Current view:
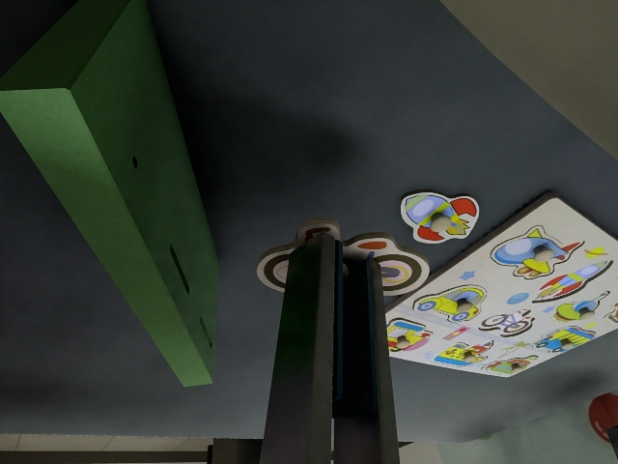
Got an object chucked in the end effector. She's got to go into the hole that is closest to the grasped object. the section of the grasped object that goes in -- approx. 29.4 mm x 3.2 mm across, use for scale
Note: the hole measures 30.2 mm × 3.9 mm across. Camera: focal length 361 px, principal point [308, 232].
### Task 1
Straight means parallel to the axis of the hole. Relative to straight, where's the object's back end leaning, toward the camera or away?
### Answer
It's leaning toward the camera.
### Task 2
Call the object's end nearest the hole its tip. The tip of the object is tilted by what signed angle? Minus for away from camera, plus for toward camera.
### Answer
-4°
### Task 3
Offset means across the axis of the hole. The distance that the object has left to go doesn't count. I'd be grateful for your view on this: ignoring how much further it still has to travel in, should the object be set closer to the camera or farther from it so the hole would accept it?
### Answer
closer
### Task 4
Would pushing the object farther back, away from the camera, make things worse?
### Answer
Yes
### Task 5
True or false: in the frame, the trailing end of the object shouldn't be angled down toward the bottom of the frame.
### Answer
True
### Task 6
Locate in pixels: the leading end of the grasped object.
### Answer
[256, 269]
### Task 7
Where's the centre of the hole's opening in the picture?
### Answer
[180, 270]
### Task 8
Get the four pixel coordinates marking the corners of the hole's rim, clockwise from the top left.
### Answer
[170, 242], [189, 287], [188, 295], [169, 250]
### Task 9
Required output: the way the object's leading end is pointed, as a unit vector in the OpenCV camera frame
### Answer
[-1.00, -0.04, -0.01]
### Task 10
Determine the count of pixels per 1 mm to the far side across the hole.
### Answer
0.7
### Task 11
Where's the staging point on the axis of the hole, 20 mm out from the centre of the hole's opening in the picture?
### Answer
[230, 266]
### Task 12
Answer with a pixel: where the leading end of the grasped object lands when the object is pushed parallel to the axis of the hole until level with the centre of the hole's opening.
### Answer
[182, 276]
